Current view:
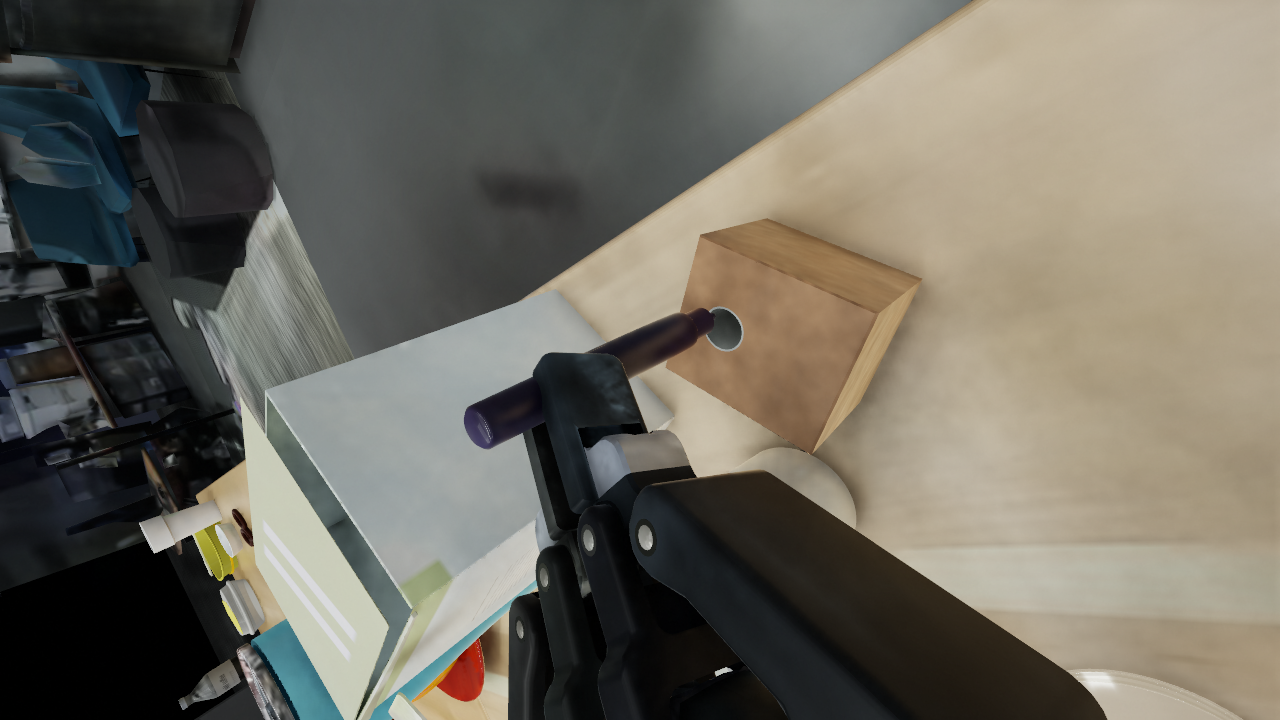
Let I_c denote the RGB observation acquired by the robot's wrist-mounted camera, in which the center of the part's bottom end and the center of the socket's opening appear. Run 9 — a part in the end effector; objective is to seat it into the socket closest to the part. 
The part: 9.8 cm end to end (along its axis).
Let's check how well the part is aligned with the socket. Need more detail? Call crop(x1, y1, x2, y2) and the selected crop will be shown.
crop(620, 250, 760, 390)
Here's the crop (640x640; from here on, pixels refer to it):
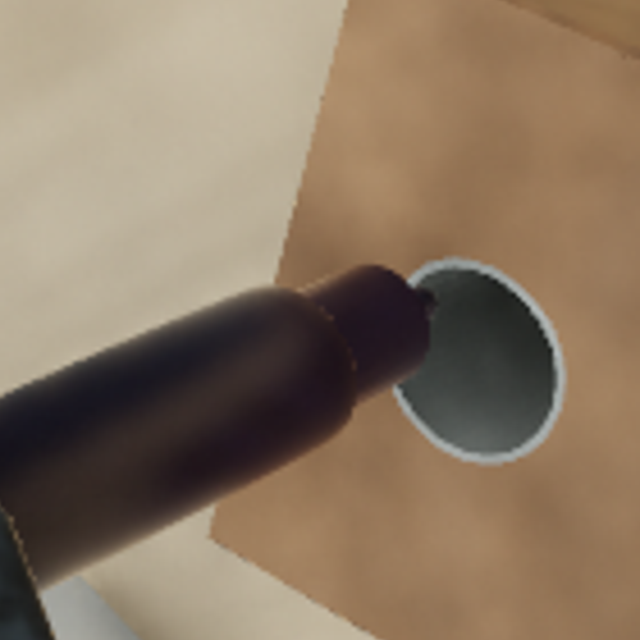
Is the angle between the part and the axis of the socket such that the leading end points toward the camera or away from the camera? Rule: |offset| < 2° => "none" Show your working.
If it were straight, the part would be seen about 35° from end-on
It's seen about 35° from end-on
Its tail end leans 35 - 35 = 0°
Answer: none
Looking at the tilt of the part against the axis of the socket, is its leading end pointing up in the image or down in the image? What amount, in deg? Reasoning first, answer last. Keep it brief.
Leading end at (428, 299)
30 mm back along its center line: (196, 413)
If it were straight, that would be at (192, 408)
The difference has a component of 6.3 px down in the image
At about 14.97 px/mm, that's 6.3 / 14.97 = 0.4 mm
Its tail end leans asin(0.4 / 30) = 1° that way, so its leading end points up in the image
Answer: up, 1°
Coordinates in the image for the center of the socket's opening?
(470, 362)
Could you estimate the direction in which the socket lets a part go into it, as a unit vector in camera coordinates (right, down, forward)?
[0.62, -0.30, 0.72]
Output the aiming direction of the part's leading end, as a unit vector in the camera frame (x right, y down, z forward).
[0.62, -0.31, 0.72]
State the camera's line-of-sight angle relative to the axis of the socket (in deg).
35°
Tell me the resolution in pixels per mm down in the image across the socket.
13.2
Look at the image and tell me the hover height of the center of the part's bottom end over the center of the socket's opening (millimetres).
1.3 mm
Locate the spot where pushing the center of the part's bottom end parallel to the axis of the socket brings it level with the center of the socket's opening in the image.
(438, 295)
